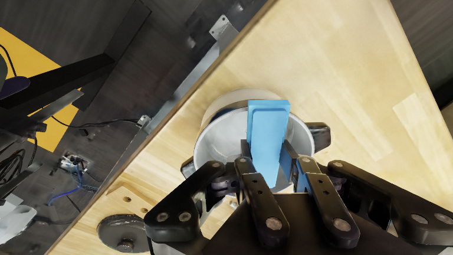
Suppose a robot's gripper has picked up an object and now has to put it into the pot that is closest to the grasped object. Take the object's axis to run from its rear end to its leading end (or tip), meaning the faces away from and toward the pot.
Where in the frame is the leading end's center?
x=262, y=145

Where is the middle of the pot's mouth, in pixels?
x=253, y=161

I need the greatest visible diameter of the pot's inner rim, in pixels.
116

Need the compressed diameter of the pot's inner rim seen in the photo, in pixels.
87

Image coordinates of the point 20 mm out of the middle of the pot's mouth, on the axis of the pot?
x=257, y=175

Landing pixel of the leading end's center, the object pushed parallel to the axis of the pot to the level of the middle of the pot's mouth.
x=261, y=142

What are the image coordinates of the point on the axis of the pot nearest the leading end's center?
x=254, y=164

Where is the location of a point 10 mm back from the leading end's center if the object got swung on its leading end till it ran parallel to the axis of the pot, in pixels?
x=264, y=152

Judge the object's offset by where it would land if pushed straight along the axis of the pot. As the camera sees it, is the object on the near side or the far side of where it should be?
the near side

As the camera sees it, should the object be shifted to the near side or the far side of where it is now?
the far side

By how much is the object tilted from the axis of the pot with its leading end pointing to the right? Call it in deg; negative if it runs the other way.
4
